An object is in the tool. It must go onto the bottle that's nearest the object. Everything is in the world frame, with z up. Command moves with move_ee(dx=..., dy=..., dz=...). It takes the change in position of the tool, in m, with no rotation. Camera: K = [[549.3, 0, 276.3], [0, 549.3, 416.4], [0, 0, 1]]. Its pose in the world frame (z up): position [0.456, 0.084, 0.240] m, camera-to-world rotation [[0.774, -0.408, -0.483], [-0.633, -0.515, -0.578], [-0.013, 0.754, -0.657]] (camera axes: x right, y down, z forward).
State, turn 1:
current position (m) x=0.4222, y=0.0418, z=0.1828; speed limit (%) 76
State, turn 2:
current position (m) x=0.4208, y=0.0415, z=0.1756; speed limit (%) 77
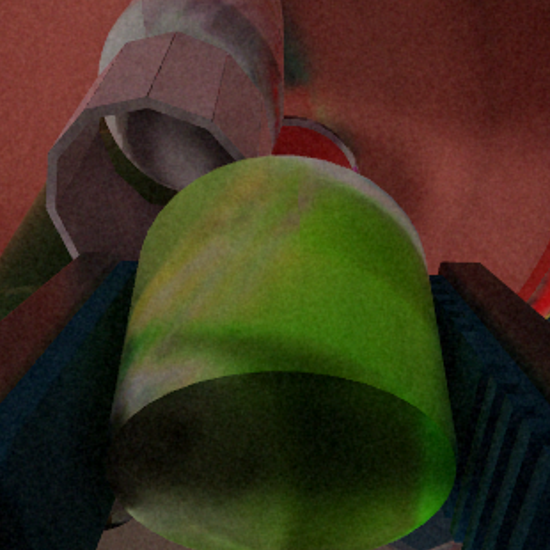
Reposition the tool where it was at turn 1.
move_ee(dx=0.0014, dy=0.0003, dz=0.0072)
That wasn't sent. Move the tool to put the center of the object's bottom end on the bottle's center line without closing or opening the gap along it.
move_ee(dx=-0.0130, dy=0.0152, dz=0.0000)
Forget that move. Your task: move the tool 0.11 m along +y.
move_ee(dx=0.0000, dy=0.1100, dz=0.0000)
